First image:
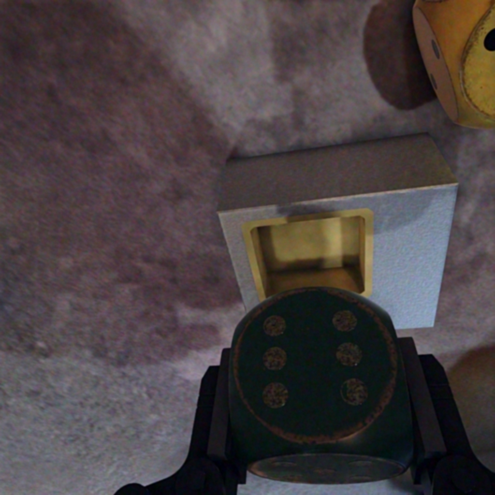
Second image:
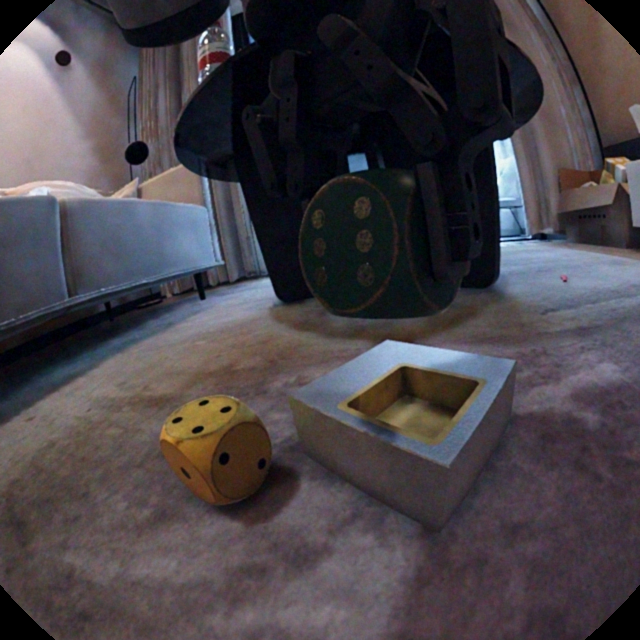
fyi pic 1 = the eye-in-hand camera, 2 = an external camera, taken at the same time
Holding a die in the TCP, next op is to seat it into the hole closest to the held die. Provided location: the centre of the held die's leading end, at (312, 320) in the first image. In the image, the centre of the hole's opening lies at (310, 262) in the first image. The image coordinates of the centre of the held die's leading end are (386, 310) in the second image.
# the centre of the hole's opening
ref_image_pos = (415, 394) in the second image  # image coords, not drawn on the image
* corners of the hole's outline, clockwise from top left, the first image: (248, 227), (365, 214), (365, 293), (266, 301)
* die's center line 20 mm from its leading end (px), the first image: (317, 373)
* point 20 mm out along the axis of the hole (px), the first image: (313, 293)
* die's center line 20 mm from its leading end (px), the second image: (385, 260)
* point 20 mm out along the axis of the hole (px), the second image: (413, 358)
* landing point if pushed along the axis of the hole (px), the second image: (396, 412)
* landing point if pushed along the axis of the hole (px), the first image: (306, 236)
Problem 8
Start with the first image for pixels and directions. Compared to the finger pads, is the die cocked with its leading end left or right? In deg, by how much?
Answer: 0.0 degrees
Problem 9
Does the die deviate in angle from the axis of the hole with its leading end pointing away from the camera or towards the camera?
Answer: towards
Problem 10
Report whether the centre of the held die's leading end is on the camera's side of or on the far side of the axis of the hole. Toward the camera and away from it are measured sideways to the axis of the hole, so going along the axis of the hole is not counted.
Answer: camera's side
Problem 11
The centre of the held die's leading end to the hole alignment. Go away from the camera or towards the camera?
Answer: away
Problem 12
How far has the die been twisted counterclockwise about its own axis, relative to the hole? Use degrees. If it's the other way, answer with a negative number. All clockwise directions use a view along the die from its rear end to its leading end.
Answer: 1.1
